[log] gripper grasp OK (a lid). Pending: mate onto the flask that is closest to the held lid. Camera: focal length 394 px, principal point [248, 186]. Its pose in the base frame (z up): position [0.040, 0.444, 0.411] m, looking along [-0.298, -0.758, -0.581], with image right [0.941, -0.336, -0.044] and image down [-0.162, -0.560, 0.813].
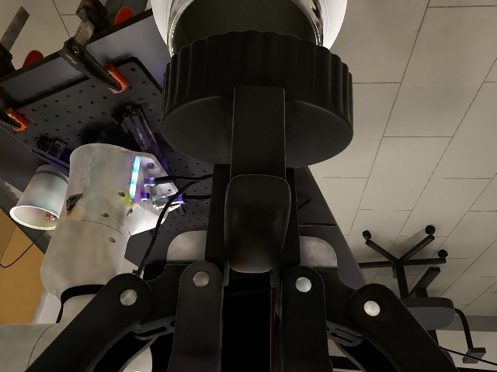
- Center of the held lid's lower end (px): [257, 87]
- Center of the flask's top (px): [244, 54]
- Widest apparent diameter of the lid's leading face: 187 px
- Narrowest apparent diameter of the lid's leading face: 99 px
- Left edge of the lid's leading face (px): [165, 81]
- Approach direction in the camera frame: [0.04, -0.81, 0.58]
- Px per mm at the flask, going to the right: 2.5
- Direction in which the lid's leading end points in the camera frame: [0.06, -0.96, 0.28]
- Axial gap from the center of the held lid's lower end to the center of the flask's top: 19.9 mm
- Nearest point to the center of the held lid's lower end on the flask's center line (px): [241, 87]
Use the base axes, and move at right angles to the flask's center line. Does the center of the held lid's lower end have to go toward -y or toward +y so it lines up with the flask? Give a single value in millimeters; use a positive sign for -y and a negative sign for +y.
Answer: -1.9
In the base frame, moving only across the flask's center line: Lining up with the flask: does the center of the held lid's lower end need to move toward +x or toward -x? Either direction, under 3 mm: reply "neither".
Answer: -x
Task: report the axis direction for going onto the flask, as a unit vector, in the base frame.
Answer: [0.00, 0.00, -1.00]
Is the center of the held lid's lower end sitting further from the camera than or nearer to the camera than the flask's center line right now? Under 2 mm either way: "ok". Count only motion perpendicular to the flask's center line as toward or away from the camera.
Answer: ok
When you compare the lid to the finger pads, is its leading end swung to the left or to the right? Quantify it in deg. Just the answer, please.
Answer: Right, 1°
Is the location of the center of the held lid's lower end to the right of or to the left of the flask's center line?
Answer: Right
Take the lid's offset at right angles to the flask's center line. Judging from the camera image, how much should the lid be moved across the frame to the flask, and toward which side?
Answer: 6.1 mm toward the left
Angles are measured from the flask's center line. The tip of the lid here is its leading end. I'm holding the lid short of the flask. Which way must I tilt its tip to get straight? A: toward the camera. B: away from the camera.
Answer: B
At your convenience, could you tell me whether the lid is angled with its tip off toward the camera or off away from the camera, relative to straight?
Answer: Toward
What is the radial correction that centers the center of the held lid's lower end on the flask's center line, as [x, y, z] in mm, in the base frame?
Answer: [-5.8, 1.9, 0.0]
